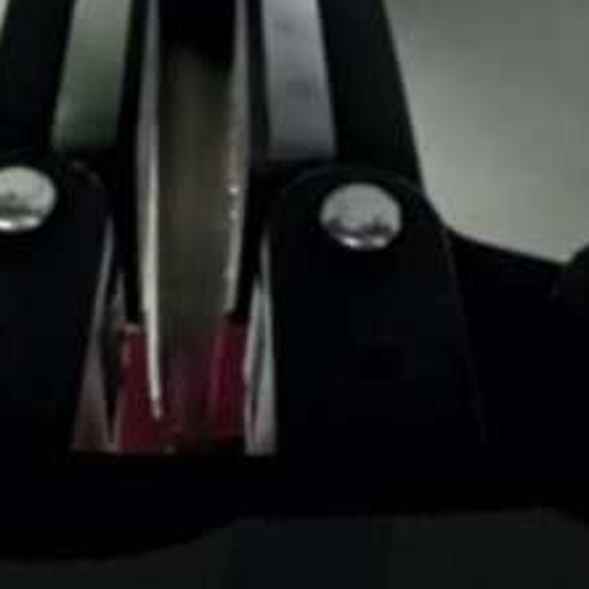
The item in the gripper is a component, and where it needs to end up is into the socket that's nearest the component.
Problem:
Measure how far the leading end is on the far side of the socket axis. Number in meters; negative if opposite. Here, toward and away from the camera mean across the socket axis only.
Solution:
0.0035
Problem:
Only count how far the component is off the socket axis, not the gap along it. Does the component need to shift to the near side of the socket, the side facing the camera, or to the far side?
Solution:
near
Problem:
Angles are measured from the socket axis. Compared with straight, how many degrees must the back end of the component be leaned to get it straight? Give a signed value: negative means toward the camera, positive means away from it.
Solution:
-3°
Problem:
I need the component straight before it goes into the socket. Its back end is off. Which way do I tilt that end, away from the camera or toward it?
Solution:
Toward the camera.
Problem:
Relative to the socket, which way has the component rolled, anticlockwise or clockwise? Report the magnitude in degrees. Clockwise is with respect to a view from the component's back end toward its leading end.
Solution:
26° anticlockwise
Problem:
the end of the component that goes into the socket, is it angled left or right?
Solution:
left
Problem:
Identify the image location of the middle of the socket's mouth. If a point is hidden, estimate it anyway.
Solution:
[210, 457]
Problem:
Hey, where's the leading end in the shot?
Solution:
[182, 426]
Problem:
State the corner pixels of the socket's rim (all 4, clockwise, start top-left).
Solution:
[167, 441], [252, 433], [254, 475], [167, 482]
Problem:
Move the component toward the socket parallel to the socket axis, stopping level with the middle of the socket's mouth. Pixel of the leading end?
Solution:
[188, 446]
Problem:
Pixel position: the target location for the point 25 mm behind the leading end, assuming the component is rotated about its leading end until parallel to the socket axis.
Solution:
[163, 364]
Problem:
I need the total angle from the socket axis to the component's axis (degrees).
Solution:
9
